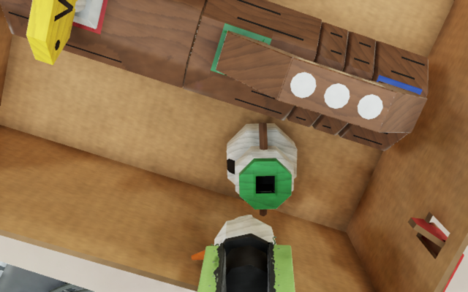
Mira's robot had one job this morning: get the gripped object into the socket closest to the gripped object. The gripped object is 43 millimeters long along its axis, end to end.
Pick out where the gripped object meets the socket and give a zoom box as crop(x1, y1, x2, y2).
crop(170, 170, 290, 290)
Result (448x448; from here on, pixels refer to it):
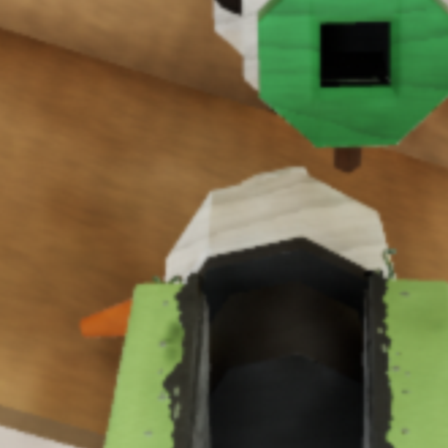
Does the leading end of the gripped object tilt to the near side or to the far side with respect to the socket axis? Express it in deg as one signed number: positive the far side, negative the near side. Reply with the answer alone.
-4
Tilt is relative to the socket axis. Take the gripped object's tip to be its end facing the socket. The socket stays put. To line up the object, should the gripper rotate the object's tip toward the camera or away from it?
Rotate the tip 4° away from the camera.
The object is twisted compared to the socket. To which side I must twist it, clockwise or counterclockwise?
Clockwise
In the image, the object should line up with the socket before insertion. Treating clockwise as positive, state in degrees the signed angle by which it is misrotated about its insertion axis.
-13°
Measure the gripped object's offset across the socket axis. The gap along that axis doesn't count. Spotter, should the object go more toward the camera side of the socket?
Yes
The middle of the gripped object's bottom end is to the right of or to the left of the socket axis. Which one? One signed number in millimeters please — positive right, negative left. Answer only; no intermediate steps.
-10.9
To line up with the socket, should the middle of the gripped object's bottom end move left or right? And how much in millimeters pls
right, 10.9 mm
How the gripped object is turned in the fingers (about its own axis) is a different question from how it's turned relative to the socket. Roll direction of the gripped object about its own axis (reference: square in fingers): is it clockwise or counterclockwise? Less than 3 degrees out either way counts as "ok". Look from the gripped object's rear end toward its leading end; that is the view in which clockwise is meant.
counterclockwise
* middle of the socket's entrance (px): (355, 58)
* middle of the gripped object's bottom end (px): (281, 189)
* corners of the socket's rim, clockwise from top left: (314, 22), (396, 20), (395, 95), (315, 96)
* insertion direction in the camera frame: [0.01, -0.31, 0.95]
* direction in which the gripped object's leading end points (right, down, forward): [0.01, -0.38, 0.93]
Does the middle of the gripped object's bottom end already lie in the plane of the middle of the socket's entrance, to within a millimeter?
no
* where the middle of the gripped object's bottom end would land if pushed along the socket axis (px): (278, 134)
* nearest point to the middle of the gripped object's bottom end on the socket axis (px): (363, 108)
